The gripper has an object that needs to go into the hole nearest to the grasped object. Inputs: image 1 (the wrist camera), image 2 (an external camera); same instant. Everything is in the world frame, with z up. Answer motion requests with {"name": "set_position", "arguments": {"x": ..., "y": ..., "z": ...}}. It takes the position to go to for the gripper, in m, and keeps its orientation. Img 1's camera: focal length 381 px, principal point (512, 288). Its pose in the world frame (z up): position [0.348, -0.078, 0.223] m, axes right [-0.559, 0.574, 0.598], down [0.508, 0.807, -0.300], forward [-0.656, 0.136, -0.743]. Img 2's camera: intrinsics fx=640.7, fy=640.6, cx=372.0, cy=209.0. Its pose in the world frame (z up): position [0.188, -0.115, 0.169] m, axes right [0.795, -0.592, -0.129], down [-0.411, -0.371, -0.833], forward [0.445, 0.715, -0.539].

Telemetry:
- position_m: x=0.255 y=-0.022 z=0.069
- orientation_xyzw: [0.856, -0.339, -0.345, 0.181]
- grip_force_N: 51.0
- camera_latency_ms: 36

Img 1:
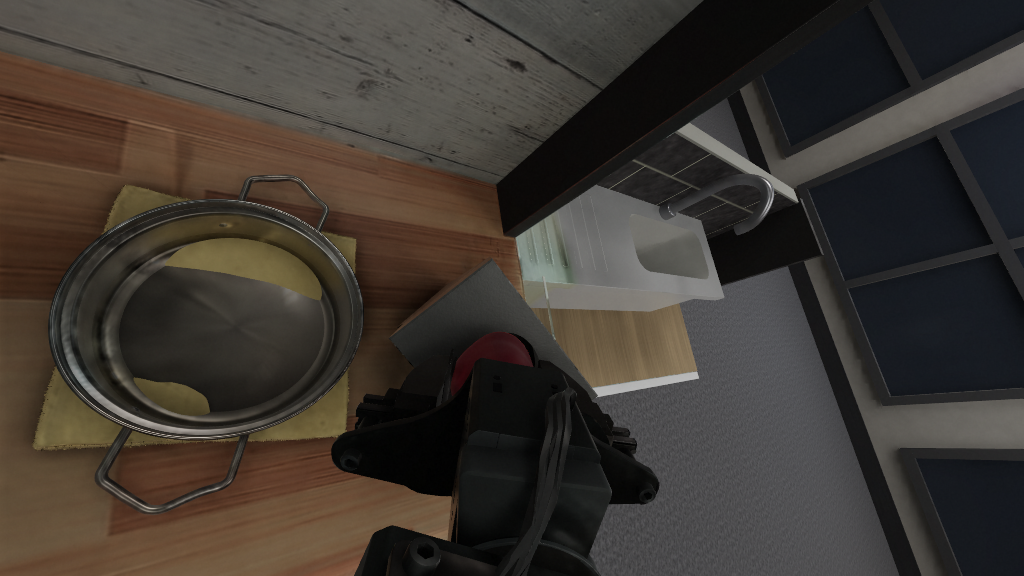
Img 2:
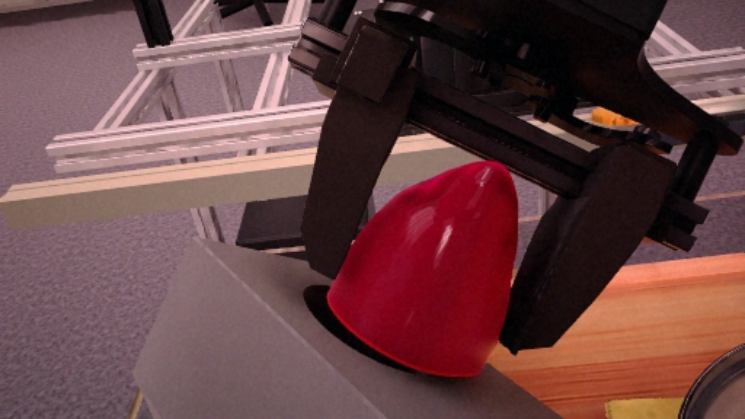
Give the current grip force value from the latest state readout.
51.0 N
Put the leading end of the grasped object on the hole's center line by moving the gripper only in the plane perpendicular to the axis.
{"name": "set_position", "arguments": {"x": 0.254, "y": -0.018, "z": 0.070}}
